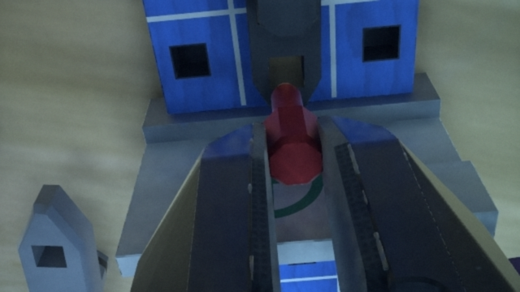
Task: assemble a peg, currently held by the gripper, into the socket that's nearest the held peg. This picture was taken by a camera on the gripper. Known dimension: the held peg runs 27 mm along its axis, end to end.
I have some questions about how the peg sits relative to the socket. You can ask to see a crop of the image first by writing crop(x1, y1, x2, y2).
crop(200, 0, 350, 150)
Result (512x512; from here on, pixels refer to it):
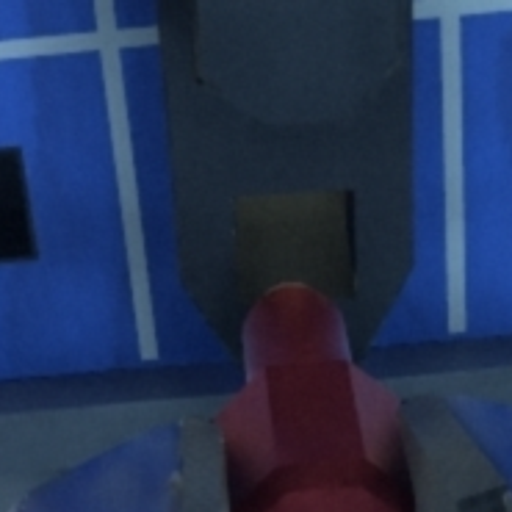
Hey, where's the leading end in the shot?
(290, 309)
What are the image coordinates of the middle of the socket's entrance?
(295, 248)
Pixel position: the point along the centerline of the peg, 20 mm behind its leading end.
(316, 485)
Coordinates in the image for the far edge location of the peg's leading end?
(293, 345)
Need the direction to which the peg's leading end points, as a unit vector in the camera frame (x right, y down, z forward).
[-0.03, -0.57, 0.82]
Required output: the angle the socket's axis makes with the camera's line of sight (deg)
28°
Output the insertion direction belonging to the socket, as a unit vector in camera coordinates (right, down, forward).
[-0.01, -0.57, 0.82]
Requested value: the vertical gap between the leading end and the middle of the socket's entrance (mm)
1.2 mm
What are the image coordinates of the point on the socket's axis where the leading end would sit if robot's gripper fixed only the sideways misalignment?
(296, 256)
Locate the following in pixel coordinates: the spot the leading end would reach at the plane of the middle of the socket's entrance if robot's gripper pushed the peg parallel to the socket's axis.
(289, 300)
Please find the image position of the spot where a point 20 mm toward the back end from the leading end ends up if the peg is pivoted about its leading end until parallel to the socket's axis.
(307, 488)
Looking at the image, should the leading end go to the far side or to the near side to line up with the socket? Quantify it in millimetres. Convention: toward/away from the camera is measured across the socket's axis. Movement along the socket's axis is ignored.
Near side, 3.7 mm
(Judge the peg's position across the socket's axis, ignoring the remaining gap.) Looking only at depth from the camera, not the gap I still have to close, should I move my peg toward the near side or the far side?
Toward the near side.
